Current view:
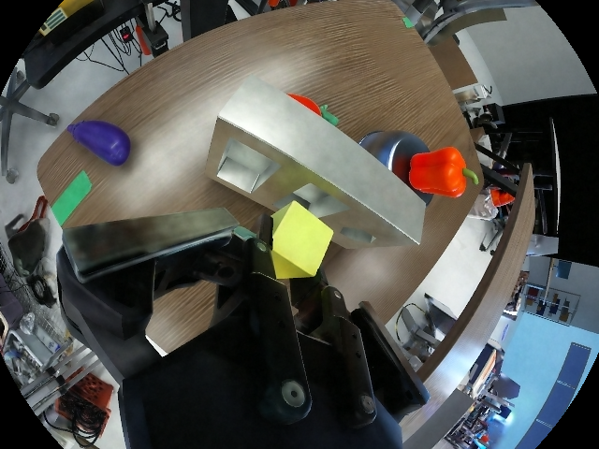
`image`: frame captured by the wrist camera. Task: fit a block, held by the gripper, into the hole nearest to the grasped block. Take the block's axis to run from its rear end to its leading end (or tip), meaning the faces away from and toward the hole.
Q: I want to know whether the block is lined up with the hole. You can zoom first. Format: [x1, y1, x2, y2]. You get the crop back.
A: [220, 140, 380, 300]
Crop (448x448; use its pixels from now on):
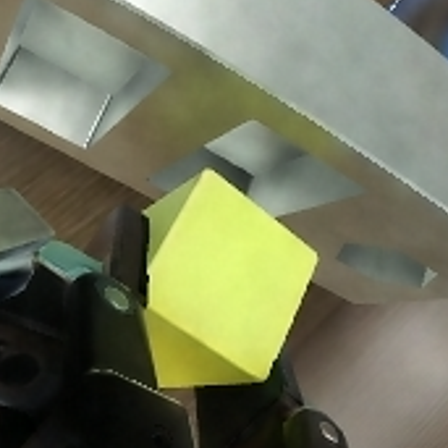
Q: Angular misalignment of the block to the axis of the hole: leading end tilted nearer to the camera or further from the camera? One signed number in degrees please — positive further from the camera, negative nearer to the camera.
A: +11
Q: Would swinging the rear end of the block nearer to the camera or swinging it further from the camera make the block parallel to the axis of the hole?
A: Further
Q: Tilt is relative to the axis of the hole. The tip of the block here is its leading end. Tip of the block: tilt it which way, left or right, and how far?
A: 6° to the left
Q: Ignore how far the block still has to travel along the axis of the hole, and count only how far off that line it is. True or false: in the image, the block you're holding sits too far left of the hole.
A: True
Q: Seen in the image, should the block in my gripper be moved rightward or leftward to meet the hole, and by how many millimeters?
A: Rightward, 5.5 mm
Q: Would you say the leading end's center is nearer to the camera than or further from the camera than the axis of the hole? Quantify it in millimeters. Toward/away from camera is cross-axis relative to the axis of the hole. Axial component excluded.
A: Nearer, 0.9 mm
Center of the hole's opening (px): [242, 184]
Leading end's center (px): [193, 245]
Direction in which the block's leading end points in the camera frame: [0.40, -0.79, 0.47]
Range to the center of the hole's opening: 15.2 cm
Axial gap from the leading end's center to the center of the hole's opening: 18.7 mm
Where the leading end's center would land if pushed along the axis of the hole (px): [221, 175]
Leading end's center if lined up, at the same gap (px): [215, 254]
